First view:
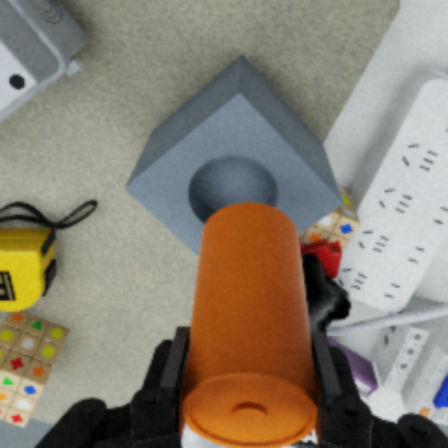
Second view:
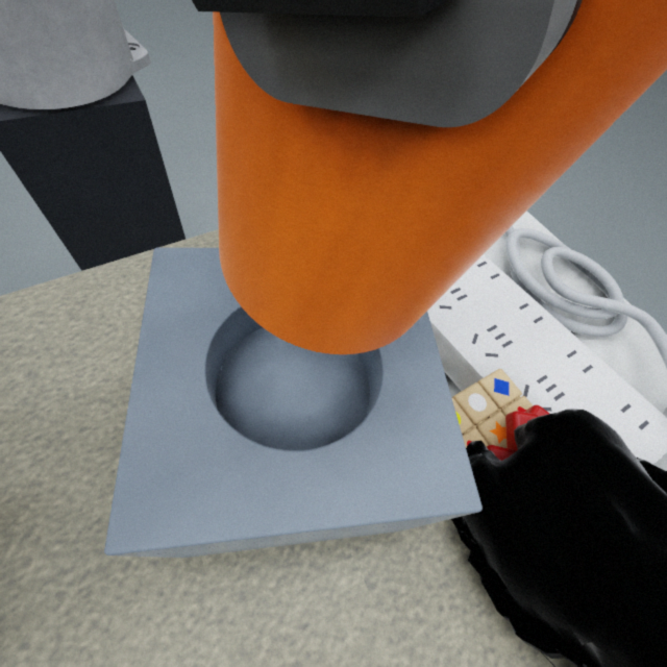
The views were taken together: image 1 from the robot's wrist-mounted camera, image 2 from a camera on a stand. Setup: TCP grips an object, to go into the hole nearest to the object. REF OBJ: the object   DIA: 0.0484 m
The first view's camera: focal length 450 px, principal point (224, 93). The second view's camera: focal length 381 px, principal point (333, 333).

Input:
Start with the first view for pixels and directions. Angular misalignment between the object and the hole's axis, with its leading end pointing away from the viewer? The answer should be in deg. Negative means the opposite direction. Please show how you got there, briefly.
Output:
If it were straight, the object would be seen about 37° from end-on
It's seen about 47° from end-on
Its rear end leans 47 - 37 = 10° away from the viewer, so its leading end points toward the viewer
=> -10

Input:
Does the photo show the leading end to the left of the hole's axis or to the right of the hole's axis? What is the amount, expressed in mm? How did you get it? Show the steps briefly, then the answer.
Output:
Leading end at (249, 237), hole at (233, 196)
Gap along the axis ≈ 37.9 mm
Pushed straight in, it lands at (249, 196)
Its miss has a component of 16.8 px to the right
Scale that way ≈ 1.72 px/mm
Offset = 16.8 / 1.72 = 9.8 mm
=> Right, 9.8 mm
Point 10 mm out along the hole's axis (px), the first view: (232, 205)
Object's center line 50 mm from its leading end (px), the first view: (249, 331)
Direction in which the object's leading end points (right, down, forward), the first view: [0.05, -0.48, 0.88]
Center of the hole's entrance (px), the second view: (296, 361)
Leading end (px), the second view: (330, 256)
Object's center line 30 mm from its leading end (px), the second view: (375, 145)
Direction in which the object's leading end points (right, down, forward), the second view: [-0.25, 0.41, 0.88]
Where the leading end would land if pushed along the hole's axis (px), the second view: (316, 339)
